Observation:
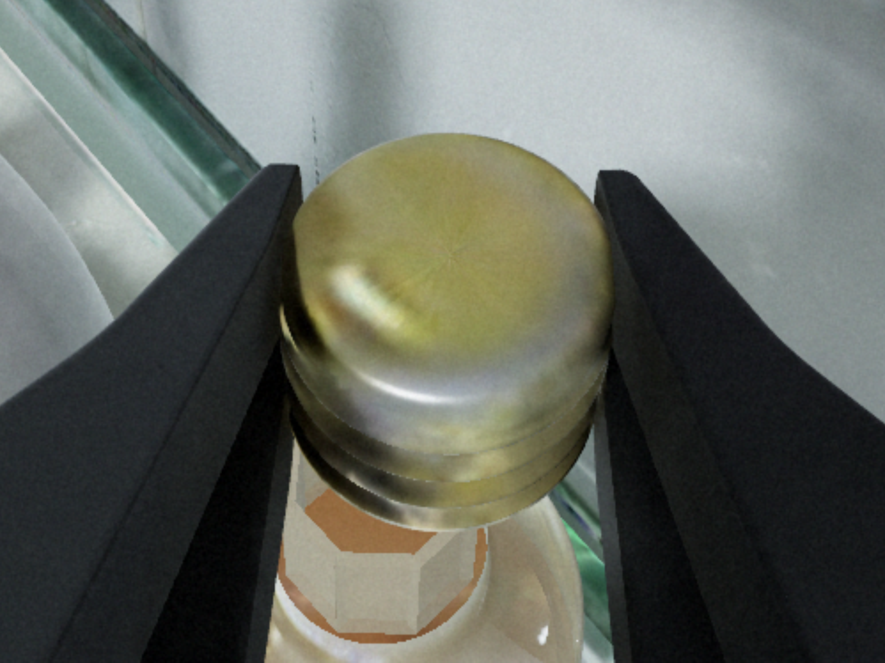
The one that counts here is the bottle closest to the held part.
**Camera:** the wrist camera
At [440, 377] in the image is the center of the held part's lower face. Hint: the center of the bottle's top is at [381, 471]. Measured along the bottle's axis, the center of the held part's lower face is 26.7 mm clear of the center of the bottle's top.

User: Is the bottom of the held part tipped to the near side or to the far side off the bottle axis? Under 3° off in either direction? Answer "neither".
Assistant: Far side
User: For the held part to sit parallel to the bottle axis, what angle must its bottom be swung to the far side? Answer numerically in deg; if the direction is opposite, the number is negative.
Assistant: -4
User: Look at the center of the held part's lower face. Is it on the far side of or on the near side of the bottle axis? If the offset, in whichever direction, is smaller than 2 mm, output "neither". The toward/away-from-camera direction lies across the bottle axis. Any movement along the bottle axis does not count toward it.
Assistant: Near side
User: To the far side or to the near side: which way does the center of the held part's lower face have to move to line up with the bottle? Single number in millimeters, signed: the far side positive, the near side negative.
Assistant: 6.3
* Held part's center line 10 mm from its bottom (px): [443, 312]
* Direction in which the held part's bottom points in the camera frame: [-0.02, 0.71, 0.70]
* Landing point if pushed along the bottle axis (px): [431, 533]
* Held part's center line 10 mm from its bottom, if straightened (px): [445, 305]
